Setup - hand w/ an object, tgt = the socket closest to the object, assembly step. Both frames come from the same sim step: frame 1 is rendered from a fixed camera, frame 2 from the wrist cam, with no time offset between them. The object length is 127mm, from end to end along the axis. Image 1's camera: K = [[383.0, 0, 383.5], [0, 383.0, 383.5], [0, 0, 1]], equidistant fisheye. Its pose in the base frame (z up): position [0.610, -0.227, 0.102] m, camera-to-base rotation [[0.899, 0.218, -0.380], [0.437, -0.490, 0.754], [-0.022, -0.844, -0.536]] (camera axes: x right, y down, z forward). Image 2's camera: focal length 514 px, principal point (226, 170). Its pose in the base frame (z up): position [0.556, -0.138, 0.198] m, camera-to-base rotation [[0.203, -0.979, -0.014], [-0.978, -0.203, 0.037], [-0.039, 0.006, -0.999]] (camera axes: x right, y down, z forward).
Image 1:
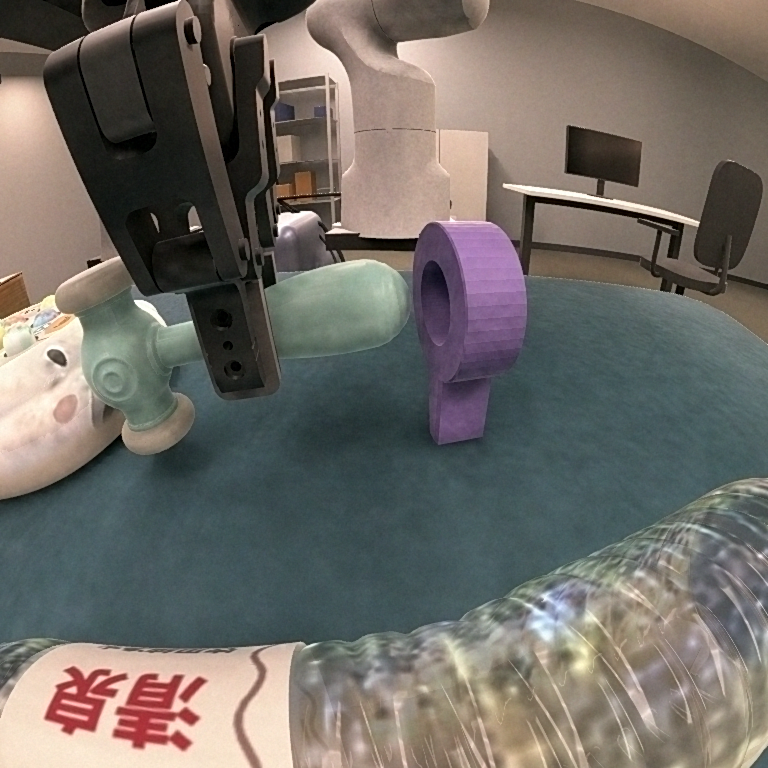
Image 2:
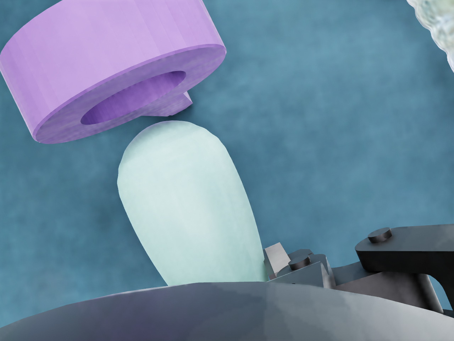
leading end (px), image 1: (410, 295)
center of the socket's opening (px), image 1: (434, 302)
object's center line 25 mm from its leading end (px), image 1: (338, 308)
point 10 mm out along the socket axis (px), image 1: (407, 304)
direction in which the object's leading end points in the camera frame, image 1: [0.98, -0.20, 0.08]
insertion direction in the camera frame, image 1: [0.98, -0.13, 0.16]
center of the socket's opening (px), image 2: (134, 98)
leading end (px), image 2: (151, 125)
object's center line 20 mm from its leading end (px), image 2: (182, 191)
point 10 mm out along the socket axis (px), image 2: (150, 130)
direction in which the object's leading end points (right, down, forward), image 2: [-0.41, -0.91, -0.09]
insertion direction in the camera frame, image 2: [-0.44, -0.90, 0.01]
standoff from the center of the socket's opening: 9 mm
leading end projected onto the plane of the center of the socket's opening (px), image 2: (136, 94)
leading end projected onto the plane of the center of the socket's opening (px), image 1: (435, 293)

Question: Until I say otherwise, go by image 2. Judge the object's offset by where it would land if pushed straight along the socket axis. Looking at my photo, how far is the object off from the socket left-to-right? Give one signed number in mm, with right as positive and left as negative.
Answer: +1 mm

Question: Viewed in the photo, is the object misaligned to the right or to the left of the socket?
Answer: Right

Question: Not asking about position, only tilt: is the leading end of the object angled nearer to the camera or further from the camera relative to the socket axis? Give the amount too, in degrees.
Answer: 6 deg nearer

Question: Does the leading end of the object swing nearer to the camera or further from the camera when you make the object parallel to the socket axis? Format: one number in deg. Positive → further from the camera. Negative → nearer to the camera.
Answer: 6

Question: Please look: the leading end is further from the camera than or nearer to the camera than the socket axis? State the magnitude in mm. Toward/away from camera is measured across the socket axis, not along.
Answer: 4 mm nearer

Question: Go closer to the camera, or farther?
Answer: Farther.

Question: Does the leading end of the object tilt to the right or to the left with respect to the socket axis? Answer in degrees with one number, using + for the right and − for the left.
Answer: 1

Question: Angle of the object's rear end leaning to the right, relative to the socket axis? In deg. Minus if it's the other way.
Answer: -1

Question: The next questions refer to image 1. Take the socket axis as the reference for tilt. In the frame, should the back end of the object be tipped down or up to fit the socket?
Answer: up

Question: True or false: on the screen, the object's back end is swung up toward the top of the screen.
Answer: False
